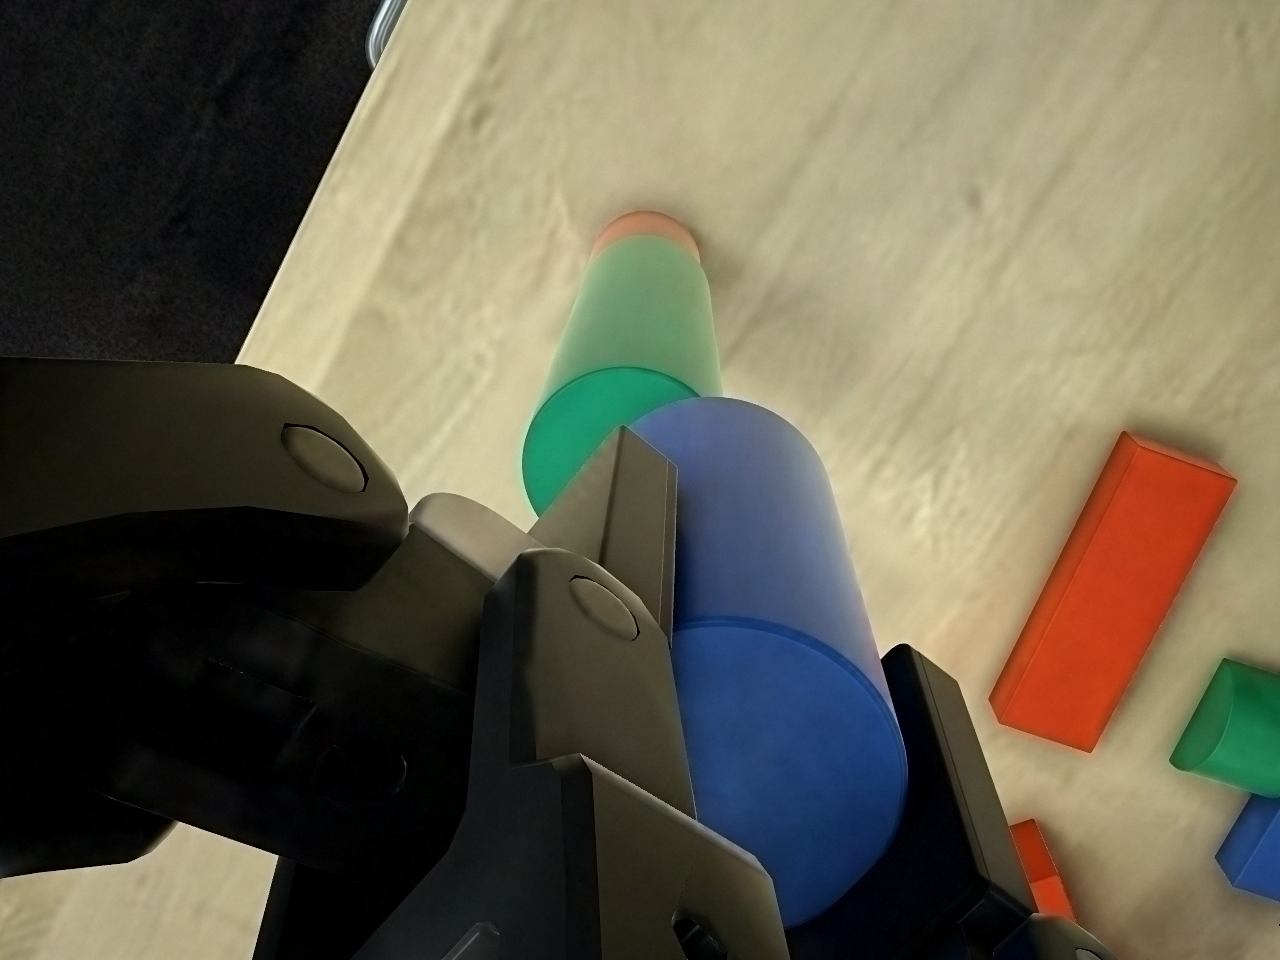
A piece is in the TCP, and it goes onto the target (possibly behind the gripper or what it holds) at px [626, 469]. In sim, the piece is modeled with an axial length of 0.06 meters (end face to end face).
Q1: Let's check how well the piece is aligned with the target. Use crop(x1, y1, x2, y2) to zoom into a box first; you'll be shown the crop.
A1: crop(310, 190, 1080, 960)
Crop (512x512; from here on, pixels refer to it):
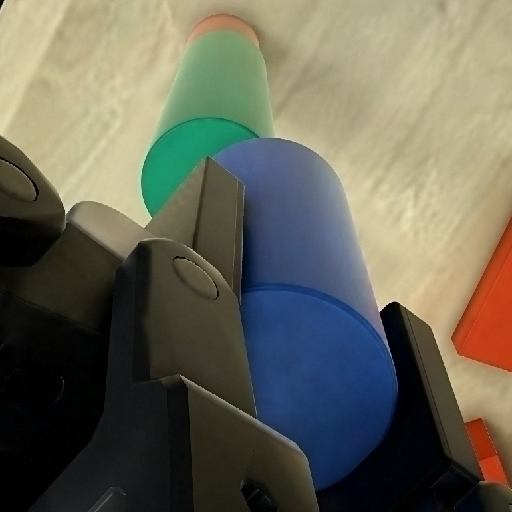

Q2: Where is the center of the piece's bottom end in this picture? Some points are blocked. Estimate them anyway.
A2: (266,214)

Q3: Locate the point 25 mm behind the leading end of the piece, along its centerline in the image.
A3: (268,273)

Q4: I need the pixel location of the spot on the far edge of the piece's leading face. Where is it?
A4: (263,287)

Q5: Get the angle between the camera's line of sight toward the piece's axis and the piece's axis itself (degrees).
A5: 21

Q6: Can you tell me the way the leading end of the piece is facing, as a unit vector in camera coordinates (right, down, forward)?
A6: [0.04, -0.34, 0.94]

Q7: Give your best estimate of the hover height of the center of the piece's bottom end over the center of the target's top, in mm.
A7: 26

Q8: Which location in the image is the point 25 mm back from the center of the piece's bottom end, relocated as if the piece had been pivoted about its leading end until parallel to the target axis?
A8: (270,273)

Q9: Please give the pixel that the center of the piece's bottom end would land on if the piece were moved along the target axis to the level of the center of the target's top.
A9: (263,169)

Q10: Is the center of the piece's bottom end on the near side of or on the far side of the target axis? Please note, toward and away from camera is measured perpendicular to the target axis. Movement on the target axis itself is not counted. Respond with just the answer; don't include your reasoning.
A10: Near side

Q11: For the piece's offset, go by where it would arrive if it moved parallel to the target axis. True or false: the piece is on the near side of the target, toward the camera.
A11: True

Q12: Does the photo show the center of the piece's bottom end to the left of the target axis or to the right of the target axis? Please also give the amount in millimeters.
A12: 11 mm right

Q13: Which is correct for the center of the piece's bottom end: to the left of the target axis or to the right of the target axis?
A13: Right

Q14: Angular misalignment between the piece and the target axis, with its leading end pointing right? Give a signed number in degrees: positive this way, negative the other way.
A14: +1

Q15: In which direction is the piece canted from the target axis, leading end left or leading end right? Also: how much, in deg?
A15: 1° right
